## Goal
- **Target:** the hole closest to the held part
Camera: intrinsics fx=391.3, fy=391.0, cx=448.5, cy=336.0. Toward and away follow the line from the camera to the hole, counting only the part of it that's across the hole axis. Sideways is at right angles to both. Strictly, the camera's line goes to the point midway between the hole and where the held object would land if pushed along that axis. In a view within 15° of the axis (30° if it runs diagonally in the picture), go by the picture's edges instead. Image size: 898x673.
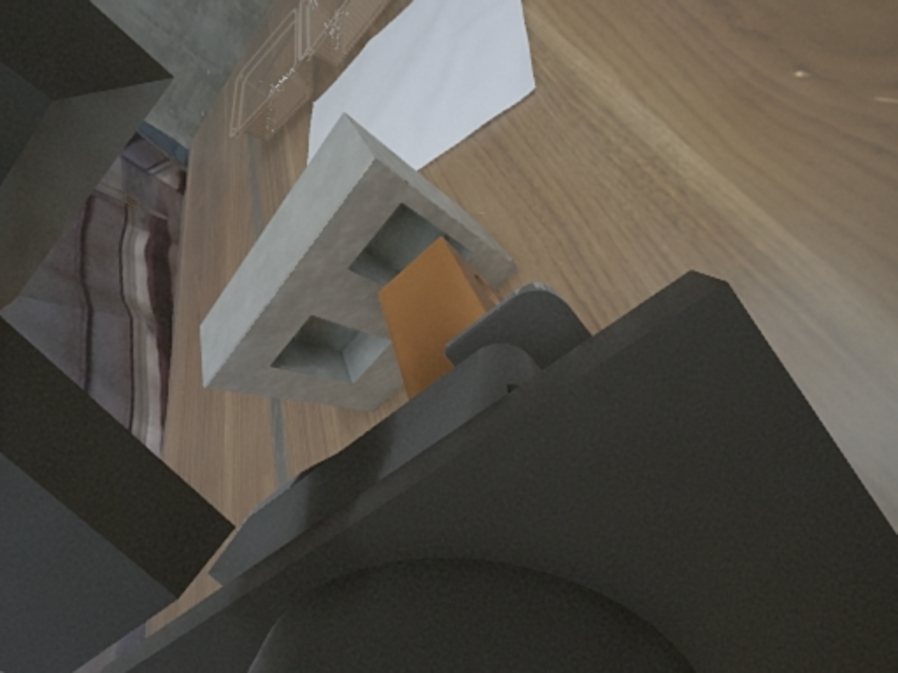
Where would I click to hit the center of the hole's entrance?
(415, 260)

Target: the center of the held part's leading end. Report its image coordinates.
(444, 295)

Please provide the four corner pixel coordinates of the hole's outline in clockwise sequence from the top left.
(401, 201), (474, 253), (426, 305), (347, 269)

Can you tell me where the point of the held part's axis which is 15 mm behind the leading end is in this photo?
(453, 314)

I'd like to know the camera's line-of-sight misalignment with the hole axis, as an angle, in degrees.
43

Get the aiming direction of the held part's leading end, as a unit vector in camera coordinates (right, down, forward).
[-0.30, -0.66, 0.69]

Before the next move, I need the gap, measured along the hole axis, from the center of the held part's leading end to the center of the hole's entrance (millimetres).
20.4

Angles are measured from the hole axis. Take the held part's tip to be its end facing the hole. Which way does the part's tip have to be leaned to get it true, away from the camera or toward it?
Toward

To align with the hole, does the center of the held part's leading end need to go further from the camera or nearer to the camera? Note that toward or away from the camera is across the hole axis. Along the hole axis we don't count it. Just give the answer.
nearer

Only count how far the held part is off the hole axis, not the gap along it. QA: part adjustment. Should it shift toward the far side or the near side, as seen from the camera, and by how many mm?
Near side, 9.7 mm

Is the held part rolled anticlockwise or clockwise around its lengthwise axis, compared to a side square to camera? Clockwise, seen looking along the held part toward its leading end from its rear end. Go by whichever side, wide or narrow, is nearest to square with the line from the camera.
anticlockwise

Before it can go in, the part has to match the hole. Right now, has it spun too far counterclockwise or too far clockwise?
clockwise
